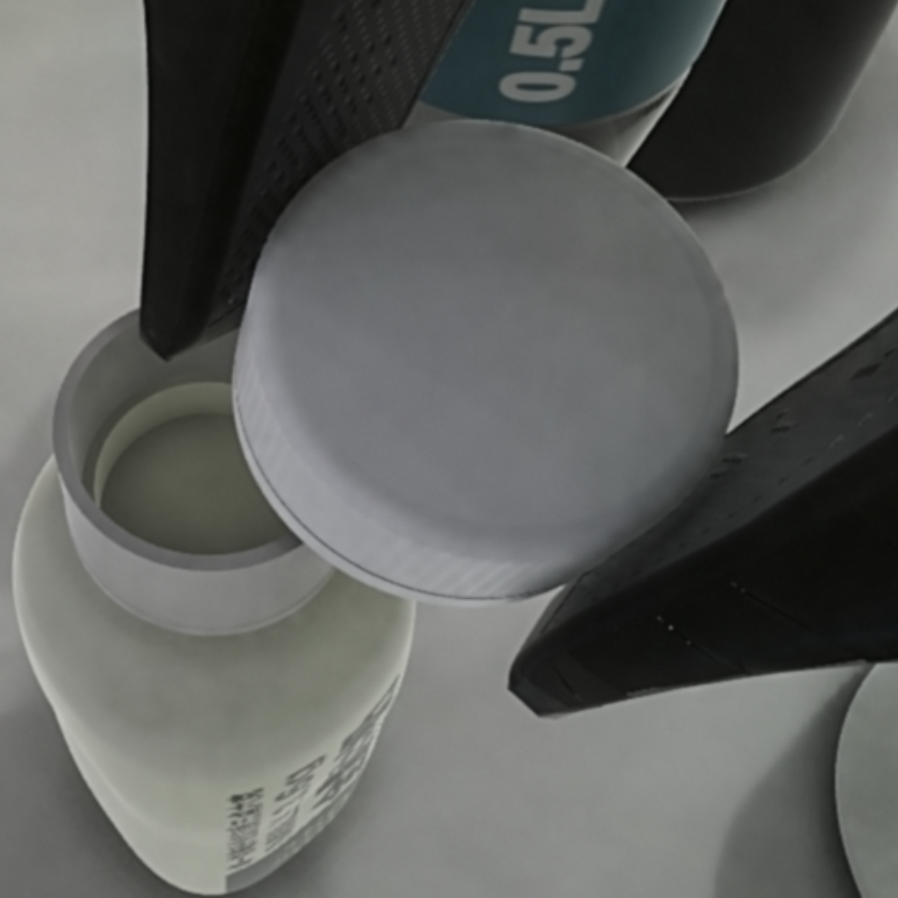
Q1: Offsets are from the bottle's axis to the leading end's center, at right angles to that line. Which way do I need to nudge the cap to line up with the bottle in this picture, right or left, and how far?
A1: Left, 22.4 mm
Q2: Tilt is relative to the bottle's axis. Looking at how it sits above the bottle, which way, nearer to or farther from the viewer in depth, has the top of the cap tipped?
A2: Toward the viewer
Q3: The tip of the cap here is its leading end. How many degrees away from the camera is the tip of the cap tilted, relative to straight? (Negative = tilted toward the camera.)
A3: 8.5°
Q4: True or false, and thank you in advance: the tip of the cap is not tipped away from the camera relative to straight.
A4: False
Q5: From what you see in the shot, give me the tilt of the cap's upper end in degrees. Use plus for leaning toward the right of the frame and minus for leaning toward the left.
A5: 4.7°
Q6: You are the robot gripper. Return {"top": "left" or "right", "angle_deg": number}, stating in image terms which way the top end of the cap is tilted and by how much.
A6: {"top": "right", "angle_deg": 4.7}
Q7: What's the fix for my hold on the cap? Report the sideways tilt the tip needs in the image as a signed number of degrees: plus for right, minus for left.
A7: 4.7°
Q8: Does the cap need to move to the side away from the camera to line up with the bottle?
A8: Yes
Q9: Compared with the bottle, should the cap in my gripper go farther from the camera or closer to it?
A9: It should go farther from the camera.
